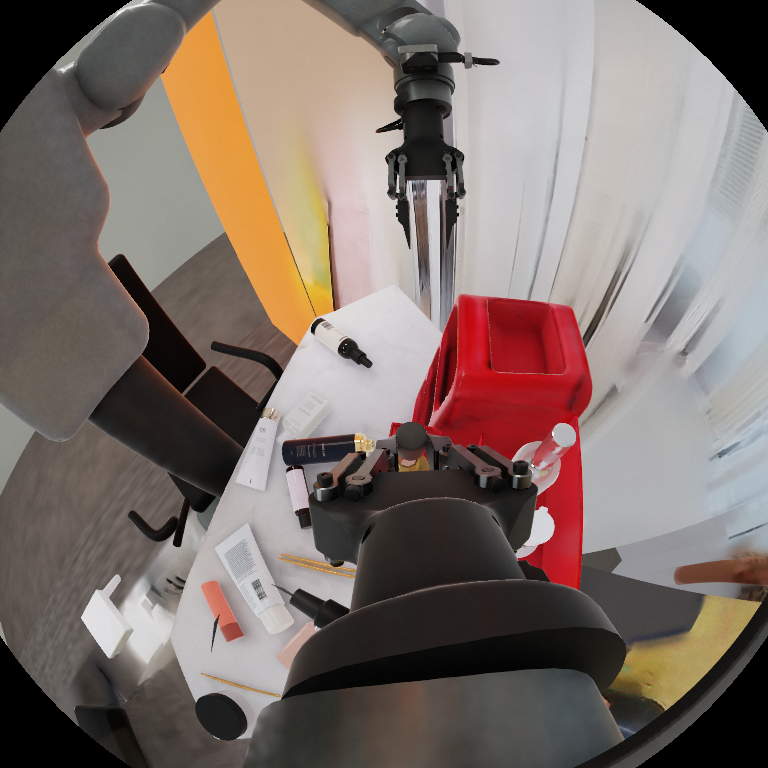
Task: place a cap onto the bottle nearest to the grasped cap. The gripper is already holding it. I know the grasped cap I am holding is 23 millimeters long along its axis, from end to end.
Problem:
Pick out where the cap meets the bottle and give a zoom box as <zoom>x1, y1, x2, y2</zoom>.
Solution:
<zoom>360, 410, 460, 510</zoom>
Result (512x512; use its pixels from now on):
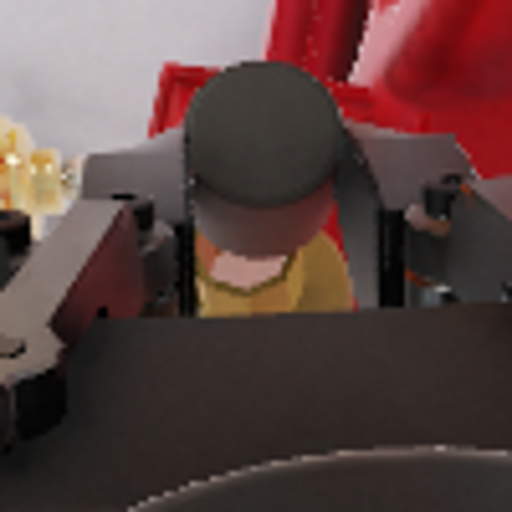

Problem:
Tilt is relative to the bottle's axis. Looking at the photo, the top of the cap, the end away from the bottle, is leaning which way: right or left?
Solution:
right

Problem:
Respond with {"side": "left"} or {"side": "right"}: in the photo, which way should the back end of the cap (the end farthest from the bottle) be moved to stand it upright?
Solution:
{"side": "left"}

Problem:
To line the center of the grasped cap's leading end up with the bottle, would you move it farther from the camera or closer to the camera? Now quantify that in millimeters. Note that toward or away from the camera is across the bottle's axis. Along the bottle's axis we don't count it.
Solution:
closer, 3.9 mm

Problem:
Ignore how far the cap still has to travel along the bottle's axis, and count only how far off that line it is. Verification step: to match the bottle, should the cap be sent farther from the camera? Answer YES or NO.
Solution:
NO
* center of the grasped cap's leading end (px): (259, 191)
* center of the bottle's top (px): (242, 244)
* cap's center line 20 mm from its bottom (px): (263, 138)
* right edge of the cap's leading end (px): (333, 181)
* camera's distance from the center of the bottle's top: 24.7 cm
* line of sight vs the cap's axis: 21°
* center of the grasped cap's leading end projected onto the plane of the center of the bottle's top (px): (262, 216)
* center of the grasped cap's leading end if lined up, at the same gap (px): (238, 219)
